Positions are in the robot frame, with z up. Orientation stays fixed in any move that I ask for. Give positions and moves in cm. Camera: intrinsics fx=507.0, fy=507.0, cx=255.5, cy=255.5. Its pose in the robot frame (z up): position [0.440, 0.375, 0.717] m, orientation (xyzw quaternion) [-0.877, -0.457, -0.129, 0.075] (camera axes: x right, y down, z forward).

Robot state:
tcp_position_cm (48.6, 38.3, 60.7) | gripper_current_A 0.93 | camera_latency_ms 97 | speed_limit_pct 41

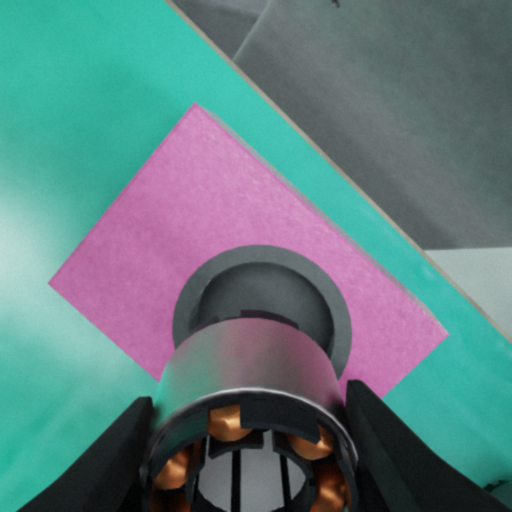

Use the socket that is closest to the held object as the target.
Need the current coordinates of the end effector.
(48.6, 38.3, 60.7)
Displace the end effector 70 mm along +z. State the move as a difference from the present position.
(0.0, 0.0, 7.0)
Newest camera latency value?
97 ms
